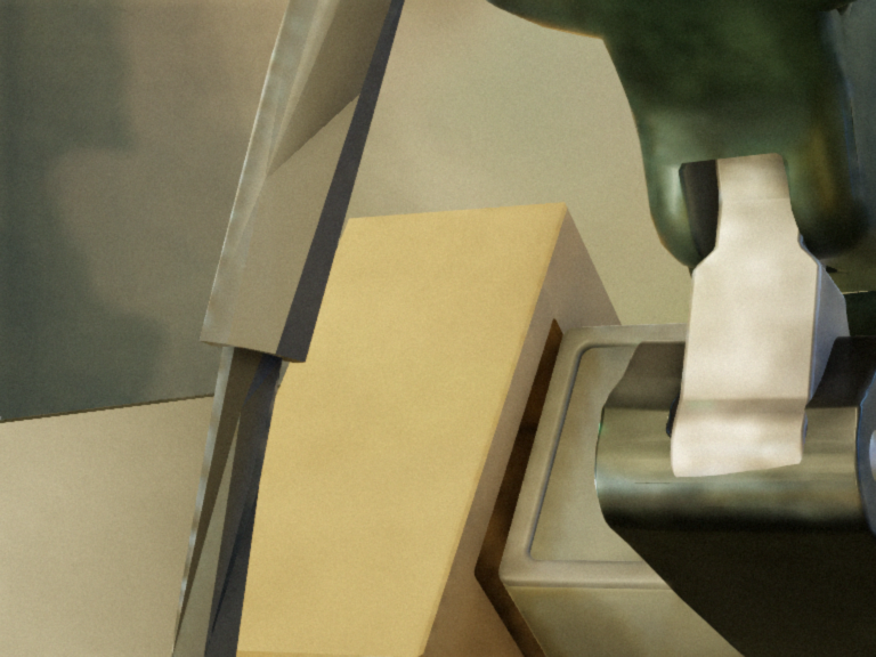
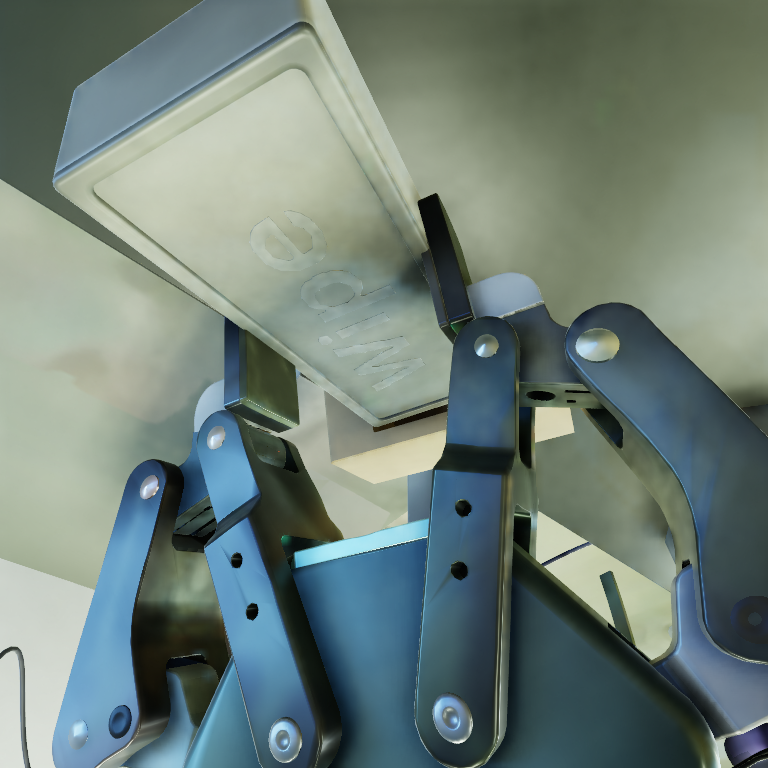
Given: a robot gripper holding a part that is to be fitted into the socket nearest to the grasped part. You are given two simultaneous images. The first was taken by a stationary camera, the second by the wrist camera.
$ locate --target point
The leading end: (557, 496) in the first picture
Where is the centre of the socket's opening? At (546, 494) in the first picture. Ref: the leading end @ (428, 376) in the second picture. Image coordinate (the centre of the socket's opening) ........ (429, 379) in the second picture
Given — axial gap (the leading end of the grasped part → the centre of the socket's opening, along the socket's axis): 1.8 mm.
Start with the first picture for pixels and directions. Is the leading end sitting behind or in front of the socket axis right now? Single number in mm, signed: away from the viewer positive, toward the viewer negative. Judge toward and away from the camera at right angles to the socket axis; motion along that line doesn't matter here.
0.4

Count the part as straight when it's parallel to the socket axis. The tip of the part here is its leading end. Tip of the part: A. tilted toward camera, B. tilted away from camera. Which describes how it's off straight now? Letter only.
A

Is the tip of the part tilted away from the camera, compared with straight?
No

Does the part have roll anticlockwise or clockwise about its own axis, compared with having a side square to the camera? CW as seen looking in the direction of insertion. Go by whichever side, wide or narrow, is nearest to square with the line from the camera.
clockwise

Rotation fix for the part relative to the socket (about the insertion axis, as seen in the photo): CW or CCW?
CW

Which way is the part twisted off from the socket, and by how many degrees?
Counterclockwise, 2°

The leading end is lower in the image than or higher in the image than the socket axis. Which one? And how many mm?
0.3 mm lower
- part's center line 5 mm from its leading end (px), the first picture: (586, 496)
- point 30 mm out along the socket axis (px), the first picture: (726, 494)
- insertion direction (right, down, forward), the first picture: [-0.89, 0.04, 0.45]
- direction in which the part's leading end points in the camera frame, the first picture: [-0.90, 0.04, 0.43]
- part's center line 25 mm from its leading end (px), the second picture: (403, 346)
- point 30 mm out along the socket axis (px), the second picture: (401, 344)
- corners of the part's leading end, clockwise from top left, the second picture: (364, 367), (481, 323), (501, 387), (374, 428)
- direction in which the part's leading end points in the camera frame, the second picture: [0.40, 0.38, 0.83]
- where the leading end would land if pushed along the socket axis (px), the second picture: (429, 378)
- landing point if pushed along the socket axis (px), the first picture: (547, 496)

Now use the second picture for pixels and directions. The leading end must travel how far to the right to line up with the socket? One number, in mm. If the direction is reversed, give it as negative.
0.0

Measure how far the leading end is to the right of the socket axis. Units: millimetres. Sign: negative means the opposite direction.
0.0
